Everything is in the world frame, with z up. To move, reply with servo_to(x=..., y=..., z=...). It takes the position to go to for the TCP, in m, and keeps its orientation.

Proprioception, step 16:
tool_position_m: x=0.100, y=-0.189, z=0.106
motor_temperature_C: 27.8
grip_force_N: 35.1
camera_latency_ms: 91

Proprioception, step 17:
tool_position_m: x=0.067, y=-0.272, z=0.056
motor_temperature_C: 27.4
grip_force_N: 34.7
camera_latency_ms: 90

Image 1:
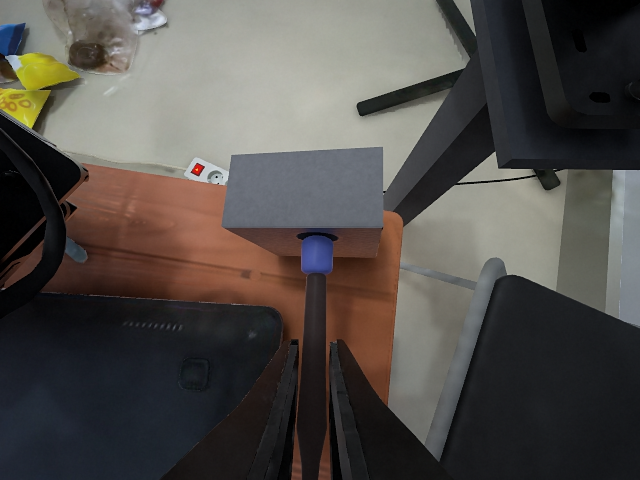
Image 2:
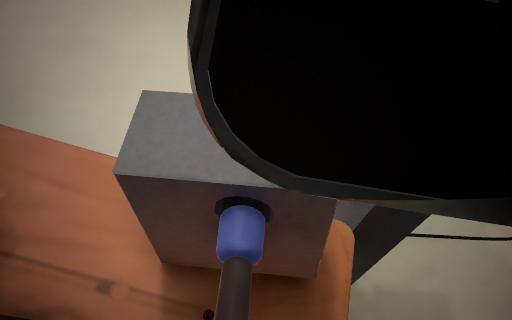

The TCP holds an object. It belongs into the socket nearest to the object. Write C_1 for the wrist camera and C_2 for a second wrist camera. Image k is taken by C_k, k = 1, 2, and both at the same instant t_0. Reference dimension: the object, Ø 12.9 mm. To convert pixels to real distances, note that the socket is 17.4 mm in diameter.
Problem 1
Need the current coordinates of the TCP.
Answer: x=0.067, y=-0.272, z=0.056
